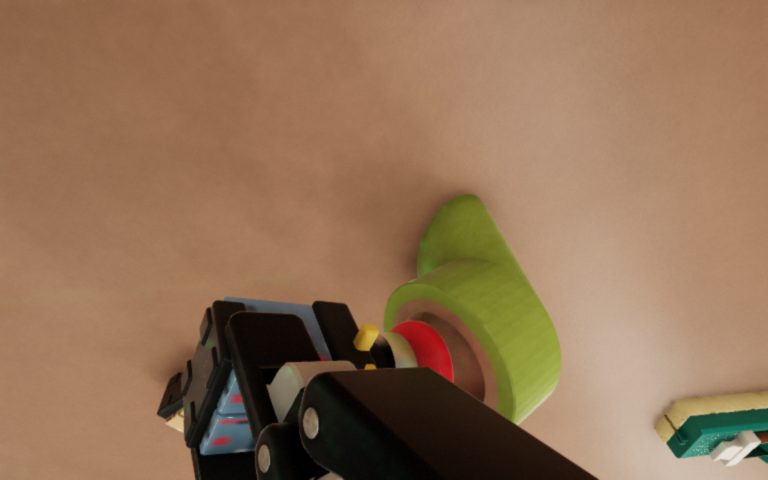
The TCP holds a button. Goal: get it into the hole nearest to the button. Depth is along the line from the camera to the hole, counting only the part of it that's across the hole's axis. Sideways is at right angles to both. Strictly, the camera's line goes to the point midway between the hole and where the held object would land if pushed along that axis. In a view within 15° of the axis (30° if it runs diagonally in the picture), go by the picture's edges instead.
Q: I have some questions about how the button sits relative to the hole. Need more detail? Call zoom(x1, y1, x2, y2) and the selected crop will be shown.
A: zoom(80, 40, 520, 480)
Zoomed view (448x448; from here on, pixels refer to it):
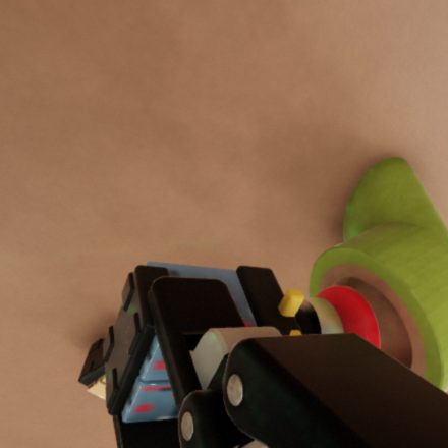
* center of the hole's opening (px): [366, 330]
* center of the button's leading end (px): [348, 341]
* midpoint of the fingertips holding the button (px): [163, 332]
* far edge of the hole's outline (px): [340, 346]
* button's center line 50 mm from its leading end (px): [224, 340]
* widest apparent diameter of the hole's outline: 119 px
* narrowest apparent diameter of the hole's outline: 66 px
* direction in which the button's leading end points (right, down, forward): [0.82, 0.17, 0.55]
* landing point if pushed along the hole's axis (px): [365, 329]
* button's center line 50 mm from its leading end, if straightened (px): [234, 416]
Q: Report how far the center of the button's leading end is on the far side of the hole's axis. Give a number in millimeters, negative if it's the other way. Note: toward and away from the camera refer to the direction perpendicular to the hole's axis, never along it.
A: 0.4
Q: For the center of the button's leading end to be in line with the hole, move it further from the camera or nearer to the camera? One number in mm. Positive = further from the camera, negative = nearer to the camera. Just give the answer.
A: -0.4
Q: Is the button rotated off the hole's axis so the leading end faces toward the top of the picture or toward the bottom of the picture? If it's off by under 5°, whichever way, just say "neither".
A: down
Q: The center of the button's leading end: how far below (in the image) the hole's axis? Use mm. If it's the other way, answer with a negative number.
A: -0.3
